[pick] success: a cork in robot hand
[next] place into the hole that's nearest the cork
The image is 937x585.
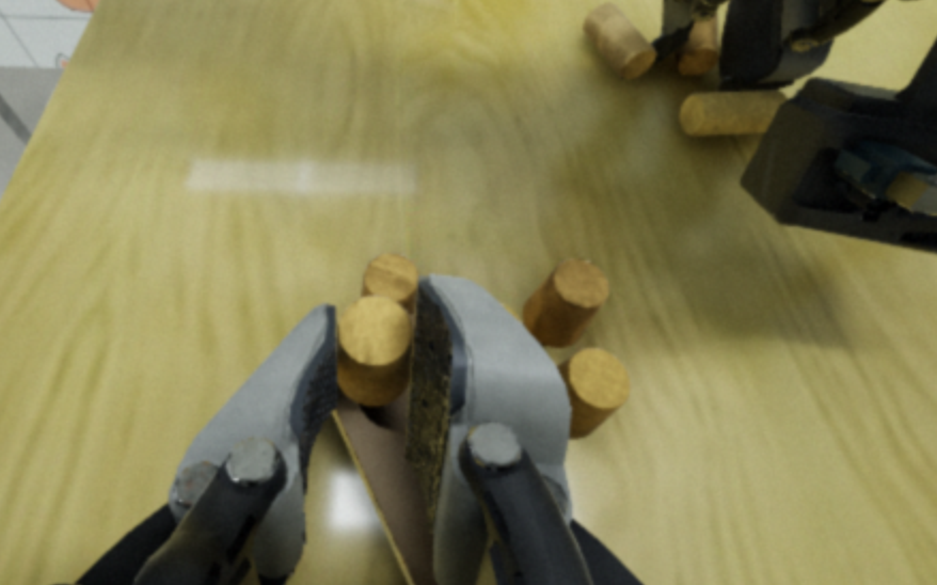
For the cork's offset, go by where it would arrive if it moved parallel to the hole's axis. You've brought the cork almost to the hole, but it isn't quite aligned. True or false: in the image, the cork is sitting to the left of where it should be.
True
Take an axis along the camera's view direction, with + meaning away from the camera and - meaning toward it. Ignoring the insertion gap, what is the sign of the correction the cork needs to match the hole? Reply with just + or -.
-
